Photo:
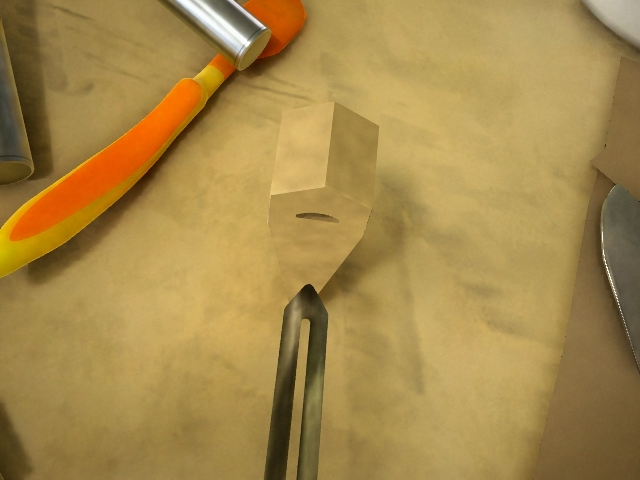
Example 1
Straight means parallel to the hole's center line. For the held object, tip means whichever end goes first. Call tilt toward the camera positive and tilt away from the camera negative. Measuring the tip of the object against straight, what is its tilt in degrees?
-13°

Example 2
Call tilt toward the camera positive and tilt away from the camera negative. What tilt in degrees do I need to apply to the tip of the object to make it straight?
+13°

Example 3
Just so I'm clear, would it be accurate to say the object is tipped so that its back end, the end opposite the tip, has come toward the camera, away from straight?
Yes
